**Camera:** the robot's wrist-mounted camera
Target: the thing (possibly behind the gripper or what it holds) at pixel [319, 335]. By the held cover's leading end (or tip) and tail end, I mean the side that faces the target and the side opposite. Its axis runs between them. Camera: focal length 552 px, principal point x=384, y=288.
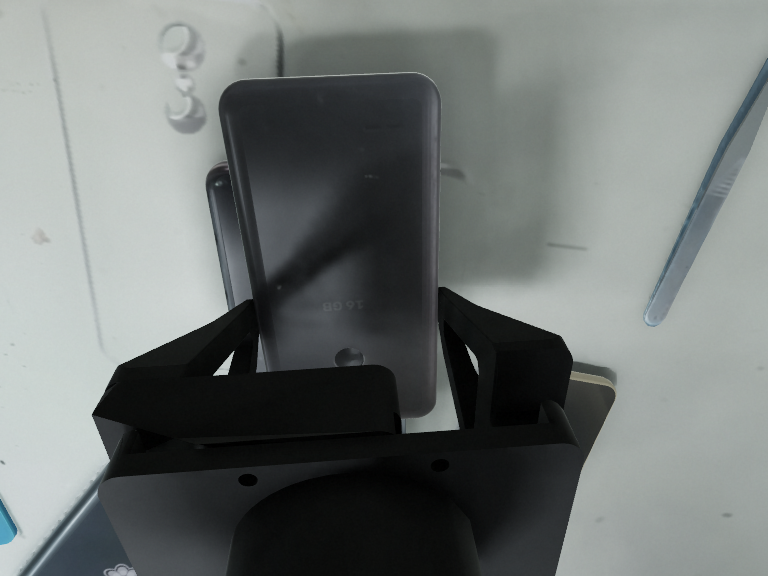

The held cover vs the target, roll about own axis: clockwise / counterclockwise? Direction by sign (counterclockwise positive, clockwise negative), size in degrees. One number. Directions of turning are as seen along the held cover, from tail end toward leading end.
0.3
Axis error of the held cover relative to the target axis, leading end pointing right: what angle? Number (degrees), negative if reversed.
1.0
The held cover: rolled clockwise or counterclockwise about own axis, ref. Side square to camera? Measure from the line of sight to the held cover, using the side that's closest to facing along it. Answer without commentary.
counterclockwise
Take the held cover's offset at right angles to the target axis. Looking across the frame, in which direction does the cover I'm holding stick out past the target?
To the right.
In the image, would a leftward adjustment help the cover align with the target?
Yes
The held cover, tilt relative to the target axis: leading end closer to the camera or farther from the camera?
closer
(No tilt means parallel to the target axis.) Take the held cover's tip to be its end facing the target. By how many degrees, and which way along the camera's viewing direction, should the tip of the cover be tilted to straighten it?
3.5° away from the camera
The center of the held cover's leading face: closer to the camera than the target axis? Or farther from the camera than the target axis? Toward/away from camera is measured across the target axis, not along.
closer
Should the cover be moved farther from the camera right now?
Yes
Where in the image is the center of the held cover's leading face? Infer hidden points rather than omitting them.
x=344, y=276
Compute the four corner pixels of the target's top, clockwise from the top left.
x=201, y=167, x=399, y=156, x=406, y=459, x=258, y=472
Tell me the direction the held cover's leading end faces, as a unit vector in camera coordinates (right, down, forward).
[-0.07, -0.50, 0.86]
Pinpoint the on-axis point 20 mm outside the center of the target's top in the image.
x=318, y=363
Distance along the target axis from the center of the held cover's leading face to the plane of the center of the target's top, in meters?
0.006 m
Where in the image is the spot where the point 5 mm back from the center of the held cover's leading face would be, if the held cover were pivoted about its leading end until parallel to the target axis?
x=345, y=282
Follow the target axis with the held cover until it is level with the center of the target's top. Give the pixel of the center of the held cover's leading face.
x=344, y=269
